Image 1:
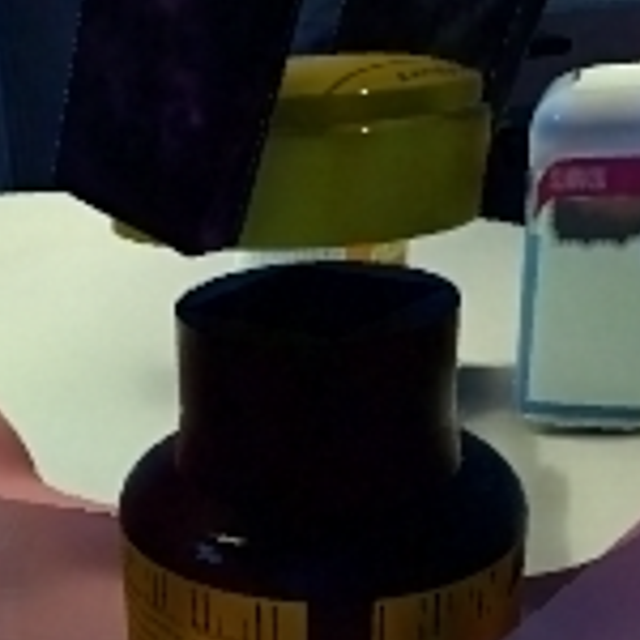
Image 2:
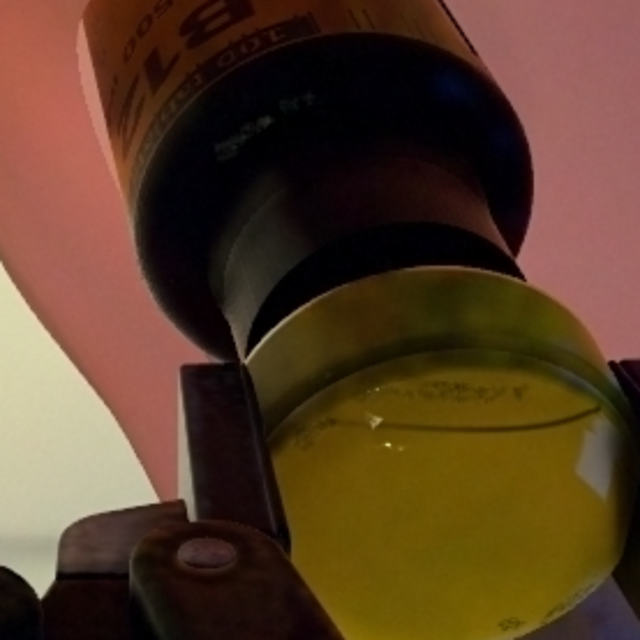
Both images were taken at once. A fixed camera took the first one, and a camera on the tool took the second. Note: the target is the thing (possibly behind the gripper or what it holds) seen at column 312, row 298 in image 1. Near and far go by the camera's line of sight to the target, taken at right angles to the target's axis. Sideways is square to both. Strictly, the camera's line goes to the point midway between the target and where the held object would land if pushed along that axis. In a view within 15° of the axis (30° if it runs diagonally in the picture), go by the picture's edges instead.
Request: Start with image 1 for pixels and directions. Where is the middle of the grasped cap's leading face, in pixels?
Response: (288, 217)
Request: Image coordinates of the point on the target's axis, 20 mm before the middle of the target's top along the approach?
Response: (312, 120)
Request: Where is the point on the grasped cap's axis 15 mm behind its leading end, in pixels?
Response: (290, 79)
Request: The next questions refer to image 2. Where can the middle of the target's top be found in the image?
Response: (390, 346)
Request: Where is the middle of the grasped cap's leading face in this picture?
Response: (415, 422)
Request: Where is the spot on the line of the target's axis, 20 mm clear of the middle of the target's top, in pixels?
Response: (443, 471)
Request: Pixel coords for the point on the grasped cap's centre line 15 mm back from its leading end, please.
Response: (444, 527)
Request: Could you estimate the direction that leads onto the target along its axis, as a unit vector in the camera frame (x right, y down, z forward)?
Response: [-0.12, -0.53, 0.84]
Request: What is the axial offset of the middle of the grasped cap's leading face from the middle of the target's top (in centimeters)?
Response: 0.92 cm
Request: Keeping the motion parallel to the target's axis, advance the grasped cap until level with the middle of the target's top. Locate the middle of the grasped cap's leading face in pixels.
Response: (392, 367)
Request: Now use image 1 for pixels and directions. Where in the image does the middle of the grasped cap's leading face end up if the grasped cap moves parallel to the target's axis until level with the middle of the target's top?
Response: (289, 295)
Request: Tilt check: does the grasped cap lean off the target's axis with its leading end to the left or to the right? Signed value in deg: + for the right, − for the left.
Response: -1.5
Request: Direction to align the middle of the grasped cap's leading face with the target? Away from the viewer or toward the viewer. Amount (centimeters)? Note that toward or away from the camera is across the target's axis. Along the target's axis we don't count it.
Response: toward, 0.14 cm
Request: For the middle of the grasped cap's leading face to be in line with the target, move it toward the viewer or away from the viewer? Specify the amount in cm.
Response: toward, 0.14 cm
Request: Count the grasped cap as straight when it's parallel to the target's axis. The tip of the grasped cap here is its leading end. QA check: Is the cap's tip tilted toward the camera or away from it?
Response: The tip is tilted 4.7° toward the camera.
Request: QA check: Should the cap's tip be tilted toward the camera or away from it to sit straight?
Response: The tip should be tilted 4.7° away from the camera.
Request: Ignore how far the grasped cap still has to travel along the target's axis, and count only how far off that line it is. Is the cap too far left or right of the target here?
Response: left
